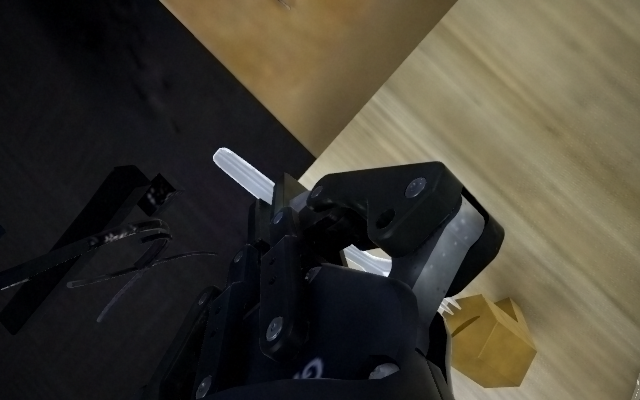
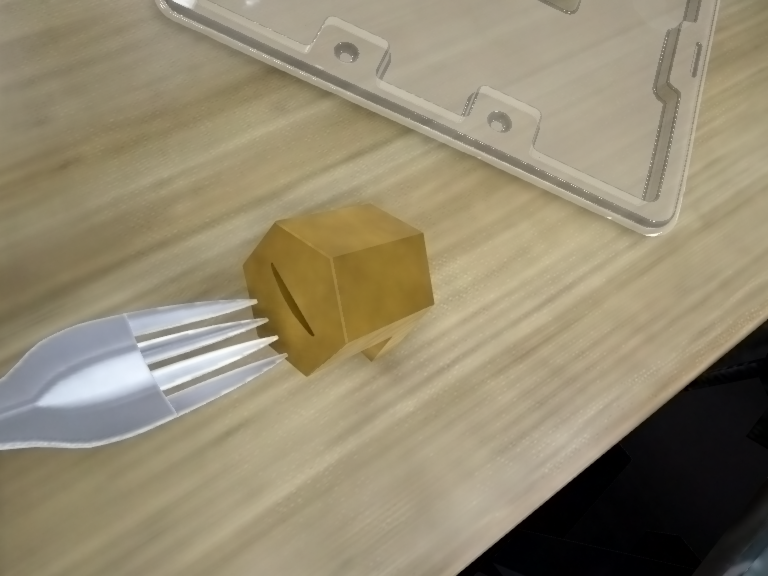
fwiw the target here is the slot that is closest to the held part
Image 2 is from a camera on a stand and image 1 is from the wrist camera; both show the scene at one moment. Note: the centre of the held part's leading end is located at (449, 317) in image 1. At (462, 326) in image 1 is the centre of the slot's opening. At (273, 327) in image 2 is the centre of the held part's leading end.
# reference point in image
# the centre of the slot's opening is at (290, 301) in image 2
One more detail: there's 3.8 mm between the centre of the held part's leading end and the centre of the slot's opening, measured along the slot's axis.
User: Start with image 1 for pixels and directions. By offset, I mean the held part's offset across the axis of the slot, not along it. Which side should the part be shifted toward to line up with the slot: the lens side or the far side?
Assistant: the lens side
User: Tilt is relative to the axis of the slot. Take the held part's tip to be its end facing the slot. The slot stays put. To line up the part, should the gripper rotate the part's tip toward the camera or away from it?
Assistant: Rotate the tip 4° toward the camera.
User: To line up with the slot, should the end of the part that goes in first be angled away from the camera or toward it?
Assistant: toward
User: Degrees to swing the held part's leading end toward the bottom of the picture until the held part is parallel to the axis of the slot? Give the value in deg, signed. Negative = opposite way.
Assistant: +1
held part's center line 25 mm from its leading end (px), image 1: (422, 299)
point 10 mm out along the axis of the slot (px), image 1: (451, 318)
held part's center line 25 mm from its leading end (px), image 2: (191, 354)
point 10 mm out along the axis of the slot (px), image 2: (260, 311)
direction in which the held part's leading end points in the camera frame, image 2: [0.61, -0.19, 0.77]
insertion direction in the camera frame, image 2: [0.64, -0.24, 0.73]
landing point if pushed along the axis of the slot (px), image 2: (283, 323)
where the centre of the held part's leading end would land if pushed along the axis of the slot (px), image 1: (453, 320)
